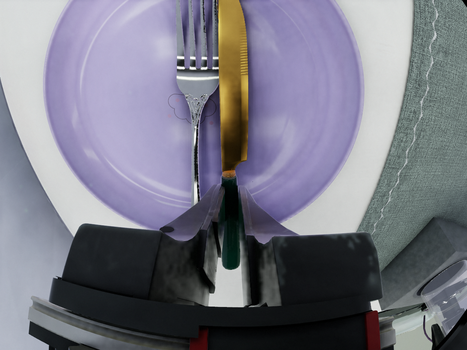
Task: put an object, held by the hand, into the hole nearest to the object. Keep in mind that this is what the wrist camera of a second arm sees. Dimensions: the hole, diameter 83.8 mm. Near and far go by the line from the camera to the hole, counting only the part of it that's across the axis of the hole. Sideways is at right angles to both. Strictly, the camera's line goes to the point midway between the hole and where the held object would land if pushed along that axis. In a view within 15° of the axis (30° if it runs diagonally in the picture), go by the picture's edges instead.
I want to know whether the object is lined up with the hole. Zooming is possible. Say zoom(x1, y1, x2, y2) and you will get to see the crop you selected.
zoom(367, 230, 467, 330)
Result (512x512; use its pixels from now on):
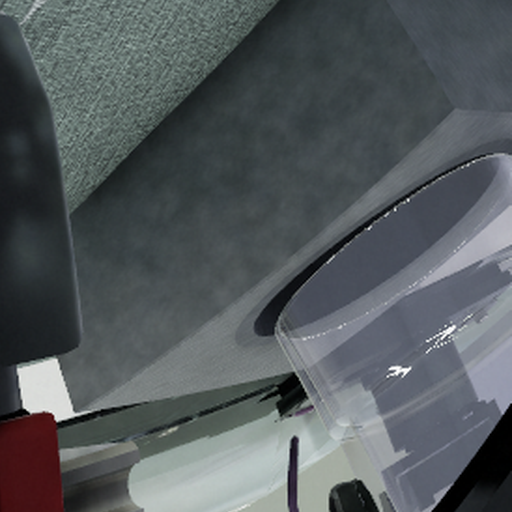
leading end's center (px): [398, 253]
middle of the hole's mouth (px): [380, 252]
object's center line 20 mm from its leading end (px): [427, 312]
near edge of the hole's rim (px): [364, 222]
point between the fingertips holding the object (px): [483, 430]
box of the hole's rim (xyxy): [253, 154, 499, 335]
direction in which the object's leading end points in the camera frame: [0.07, -0.53, 0.84]
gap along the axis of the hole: 3.4 mm
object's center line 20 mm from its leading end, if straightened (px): [426, 313]
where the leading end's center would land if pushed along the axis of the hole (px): [394, 244]
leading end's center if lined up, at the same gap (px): [385, 262]
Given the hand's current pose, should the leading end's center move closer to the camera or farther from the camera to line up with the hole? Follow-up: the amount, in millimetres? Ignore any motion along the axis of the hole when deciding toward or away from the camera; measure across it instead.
Unclear from this view: somewhere between 11.0 mm closer and 0.0 mm. I'd look again from closer, or from another side.
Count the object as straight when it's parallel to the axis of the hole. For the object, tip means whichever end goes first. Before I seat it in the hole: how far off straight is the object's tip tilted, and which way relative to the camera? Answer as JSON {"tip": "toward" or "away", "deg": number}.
{"tip": "away", "deg": 4}
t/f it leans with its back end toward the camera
true
